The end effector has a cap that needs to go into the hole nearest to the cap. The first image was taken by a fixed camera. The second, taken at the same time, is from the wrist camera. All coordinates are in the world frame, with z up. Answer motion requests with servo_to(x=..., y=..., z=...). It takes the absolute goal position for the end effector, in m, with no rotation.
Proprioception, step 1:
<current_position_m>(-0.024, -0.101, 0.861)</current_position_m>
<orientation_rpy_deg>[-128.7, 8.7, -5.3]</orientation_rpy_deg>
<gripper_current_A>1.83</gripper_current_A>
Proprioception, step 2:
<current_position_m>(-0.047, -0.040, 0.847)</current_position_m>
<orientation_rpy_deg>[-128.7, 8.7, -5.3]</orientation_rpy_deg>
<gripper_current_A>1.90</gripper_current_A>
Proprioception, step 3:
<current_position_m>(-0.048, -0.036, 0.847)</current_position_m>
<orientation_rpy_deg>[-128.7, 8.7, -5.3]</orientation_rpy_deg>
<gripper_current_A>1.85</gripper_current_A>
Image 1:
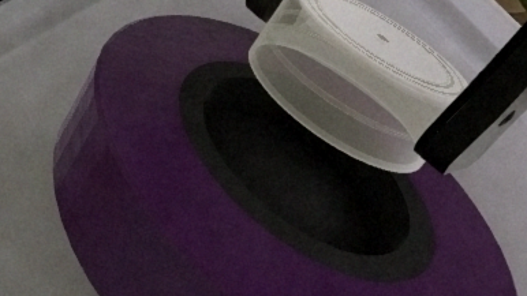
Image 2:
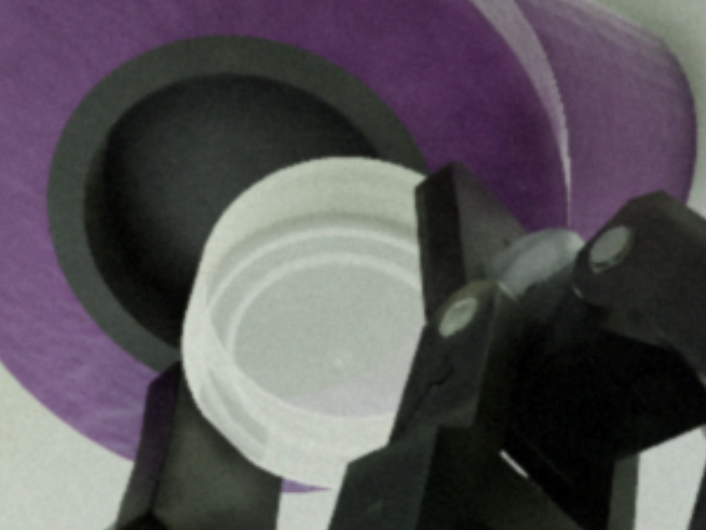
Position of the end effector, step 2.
(-0.047, -0.040, 0.847)
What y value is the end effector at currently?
-0.036
